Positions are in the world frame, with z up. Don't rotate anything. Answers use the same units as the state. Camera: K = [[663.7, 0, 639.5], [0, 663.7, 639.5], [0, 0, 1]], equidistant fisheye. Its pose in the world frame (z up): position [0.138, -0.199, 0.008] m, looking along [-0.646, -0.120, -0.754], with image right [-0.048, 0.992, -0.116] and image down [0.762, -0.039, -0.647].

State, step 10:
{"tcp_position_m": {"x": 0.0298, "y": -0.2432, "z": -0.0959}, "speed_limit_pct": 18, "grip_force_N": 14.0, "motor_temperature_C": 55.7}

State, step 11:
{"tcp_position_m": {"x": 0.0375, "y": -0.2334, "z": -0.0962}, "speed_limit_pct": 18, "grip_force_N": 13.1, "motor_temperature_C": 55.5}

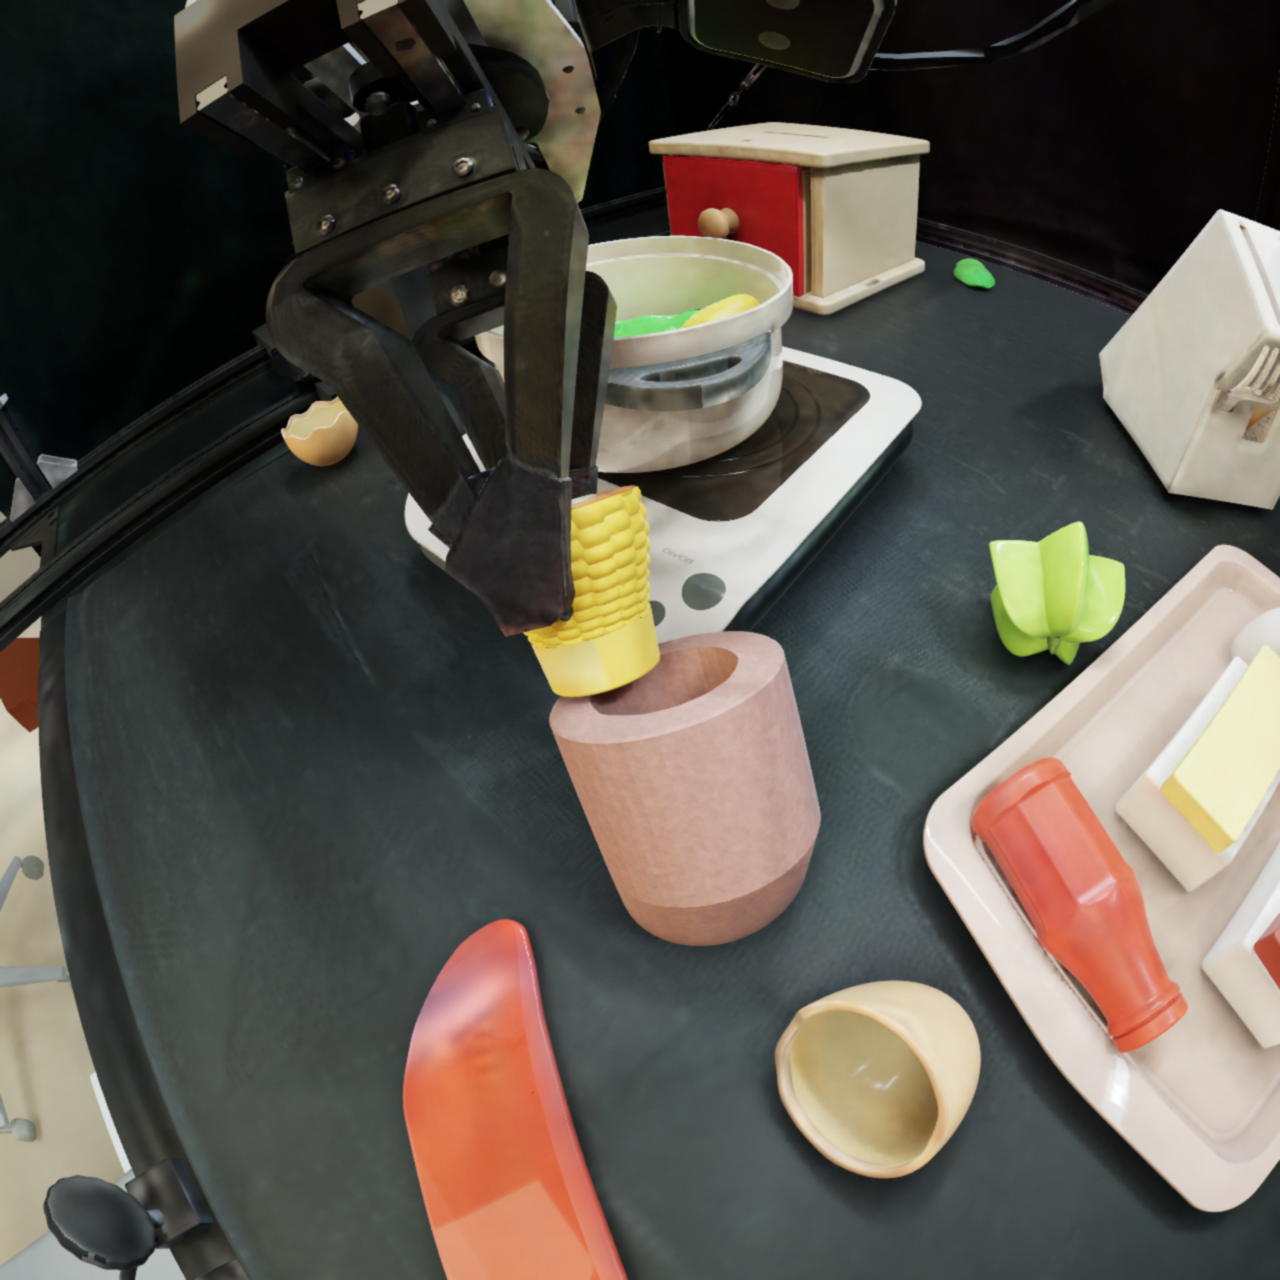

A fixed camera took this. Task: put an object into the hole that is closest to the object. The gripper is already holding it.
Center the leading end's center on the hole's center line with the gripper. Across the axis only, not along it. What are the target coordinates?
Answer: {"x": 0.0439, "y": -0.2197, "z": -0.0887}
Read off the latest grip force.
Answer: 13.1 N
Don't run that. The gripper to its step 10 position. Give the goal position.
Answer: {"x": 0.0298, "y": -0.2432, "z": -0.0959}
